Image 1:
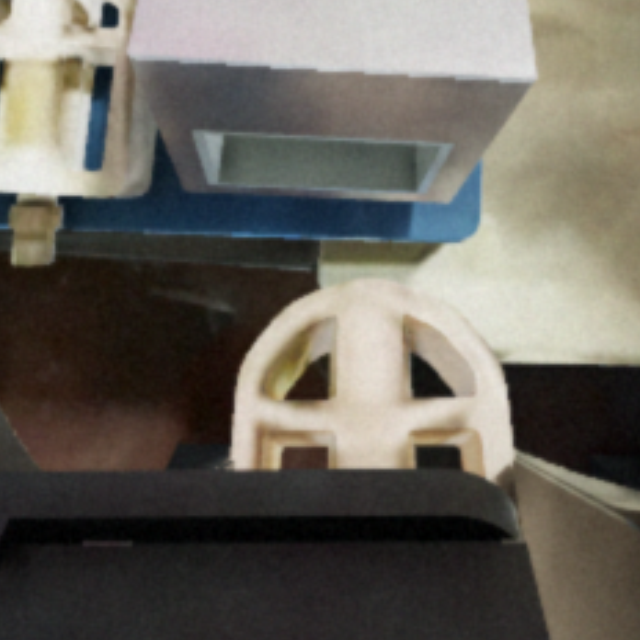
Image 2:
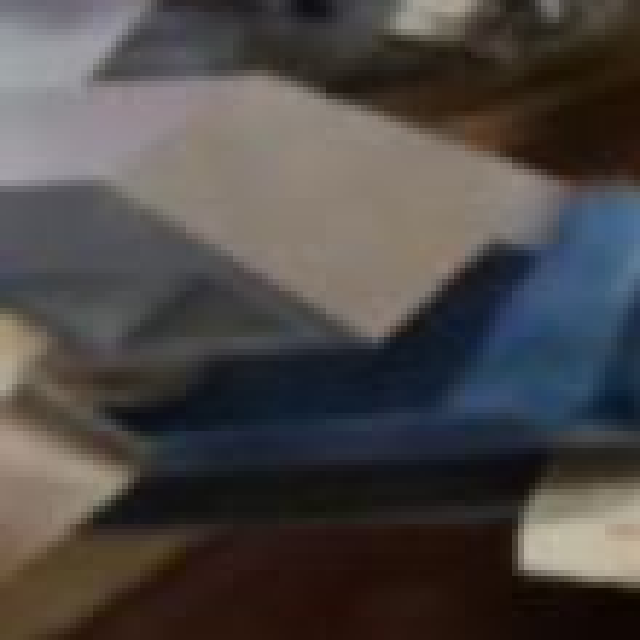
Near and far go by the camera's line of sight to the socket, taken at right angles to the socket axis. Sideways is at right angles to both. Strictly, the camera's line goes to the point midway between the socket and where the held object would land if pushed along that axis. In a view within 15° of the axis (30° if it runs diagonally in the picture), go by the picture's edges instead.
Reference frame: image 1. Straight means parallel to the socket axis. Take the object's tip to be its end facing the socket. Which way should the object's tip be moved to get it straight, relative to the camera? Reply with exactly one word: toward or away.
toward
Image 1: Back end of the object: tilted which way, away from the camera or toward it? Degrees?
Toward the camera, 5.8°
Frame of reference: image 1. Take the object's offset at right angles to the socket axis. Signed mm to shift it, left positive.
13.5 mm
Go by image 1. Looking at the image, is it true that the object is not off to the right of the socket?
No
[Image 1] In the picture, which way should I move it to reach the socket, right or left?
left
